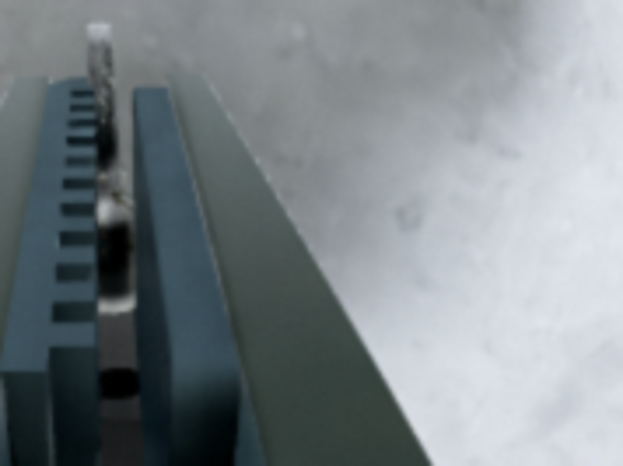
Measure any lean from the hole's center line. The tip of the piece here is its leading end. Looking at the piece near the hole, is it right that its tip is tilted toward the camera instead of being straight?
No
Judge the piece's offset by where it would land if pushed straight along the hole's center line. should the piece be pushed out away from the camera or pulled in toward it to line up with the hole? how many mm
pushed out away from the camera, 2 mm
